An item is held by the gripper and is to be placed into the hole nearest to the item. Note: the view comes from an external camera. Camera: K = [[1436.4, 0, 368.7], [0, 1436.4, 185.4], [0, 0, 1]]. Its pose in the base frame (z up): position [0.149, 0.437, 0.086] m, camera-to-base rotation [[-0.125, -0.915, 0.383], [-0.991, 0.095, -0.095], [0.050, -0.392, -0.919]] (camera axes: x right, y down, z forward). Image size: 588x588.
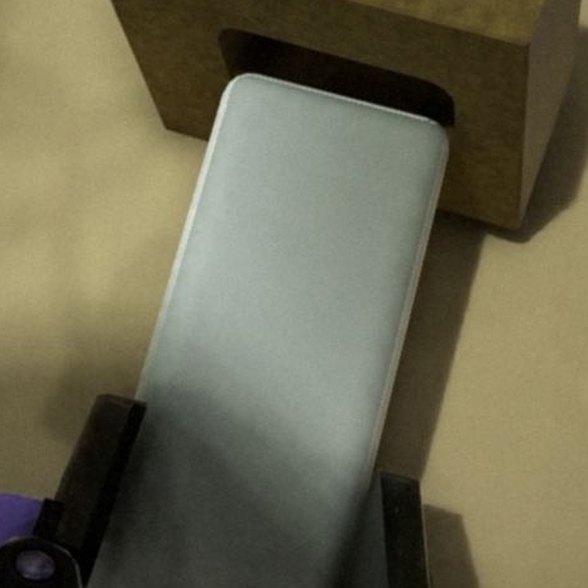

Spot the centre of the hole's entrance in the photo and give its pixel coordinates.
(336, 88)

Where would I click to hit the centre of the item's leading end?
(341, 106)

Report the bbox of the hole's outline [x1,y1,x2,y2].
[211, 22, 455, 151]

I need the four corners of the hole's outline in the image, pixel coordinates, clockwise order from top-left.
(211, 22), (453, 87), (455, 151), (233, 89)

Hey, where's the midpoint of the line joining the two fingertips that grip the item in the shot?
(247, 474)

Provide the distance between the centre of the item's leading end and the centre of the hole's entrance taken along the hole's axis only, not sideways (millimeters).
2.5

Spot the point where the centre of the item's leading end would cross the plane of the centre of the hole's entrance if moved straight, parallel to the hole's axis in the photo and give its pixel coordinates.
(346, 94)

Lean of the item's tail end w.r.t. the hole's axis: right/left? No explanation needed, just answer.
Right

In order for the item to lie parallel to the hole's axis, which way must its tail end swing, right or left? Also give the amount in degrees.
7 deg left

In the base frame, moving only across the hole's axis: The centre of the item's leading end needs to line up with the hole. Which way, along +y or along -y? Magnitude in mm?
1.6 mm +y

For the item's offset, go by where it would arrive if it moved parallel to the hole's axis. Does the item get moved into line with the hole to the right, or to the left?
left

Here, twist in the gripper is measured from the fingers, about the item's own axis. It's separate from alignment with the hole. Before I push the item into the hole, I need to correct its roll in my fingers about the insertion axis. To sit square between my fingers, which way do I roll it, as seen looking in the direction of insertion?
Clockwise

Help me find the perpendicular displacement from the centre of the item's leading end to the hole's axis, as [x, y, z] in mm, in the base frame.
[0.8, 1.6, 1.2]

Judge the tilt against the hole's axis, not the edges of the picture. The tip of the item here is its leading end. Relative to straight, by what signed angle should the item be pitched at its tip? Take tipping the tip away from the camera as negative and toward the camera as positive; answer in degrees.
-7°

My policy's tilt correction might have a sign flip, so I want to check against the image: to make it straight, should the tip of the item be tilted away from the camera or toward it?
The tip should be tilted away from the camera.

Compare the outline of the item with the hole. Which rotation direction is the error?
Clockwise

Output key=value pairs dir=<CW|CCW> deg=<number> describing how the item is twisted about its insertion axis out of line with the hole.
dir=CW deg=11

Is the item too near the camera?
No

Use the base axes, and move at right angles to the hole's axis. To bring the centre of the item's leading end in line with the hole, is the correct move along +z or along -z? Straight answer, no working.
+z
